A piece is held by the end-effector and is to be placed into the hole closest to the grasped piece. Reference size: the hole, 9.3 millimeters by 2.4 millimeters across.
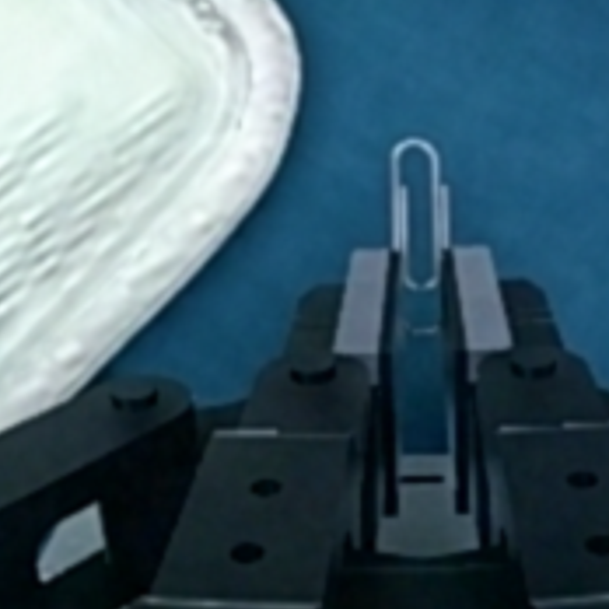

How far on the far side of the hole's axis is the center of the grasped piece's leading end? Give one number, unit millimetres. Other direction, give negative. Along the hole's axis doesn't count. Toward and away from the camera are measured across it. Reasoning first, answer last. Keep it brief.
Leading end at (423, 335), hole at (415, 479)
Gap along the axis ≈ 27.0 mm
Pushed straight in, it lands at (426, 494)
Its miss has a component of 14.7 px nearer to the camera
Scale that way ≈ 3.23 px/mm
Offset = 14.7 / 3.23 = 4.6 mm
Final answer: -4.6

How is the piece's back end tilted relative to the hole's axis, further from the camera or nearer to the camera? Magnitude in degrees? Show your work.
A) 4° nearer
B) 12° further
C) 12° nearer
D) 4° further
If it were straight, the piece would be seen about 67° from end-on
It's seen about 79° from end-on
Its back end leans 79 - 67 = 12° further from the camera, so its leading end points nearer to the camera
Final answer: B

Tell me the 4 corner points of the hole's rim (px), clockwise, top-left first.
(386, 476), (444, 475), (445, 482), (385, 483)

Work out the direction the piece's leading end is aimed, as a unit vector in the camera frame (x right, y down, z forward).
[0.03, 1.00, -0.02]

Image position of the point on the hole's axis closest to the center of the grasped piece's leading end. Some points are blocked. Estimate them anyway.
(412, 324)

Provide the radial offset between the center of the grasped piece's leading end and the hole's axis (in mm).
4.8 mm
